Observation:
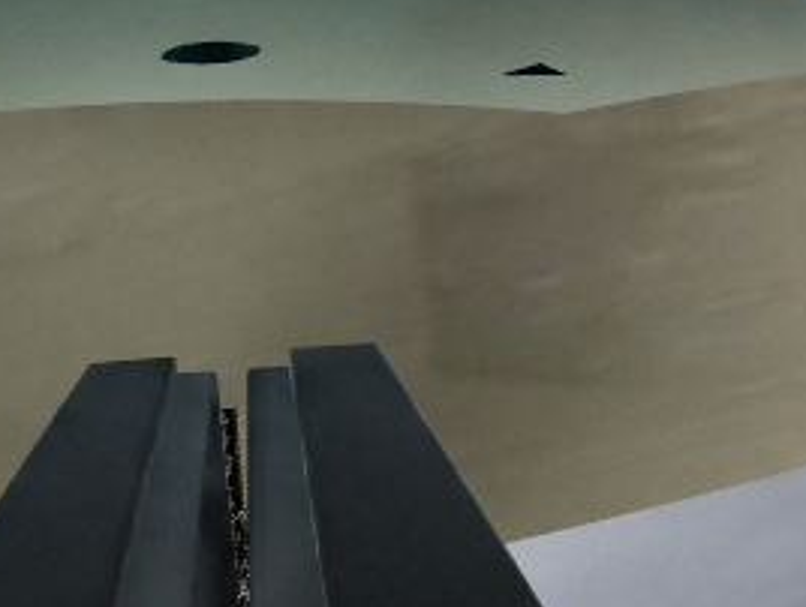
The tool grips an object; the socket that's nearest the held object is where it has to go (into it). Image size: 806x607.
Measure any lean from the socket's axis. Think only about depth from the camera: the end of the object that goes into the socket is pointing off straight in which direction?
Toward the camera
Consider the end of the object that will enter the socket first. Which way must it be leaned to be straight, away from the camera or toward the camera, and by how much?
Away from the camera, 5.4°
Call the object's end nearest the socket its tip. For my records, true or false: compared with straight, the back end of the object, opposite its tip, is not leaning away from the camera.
False
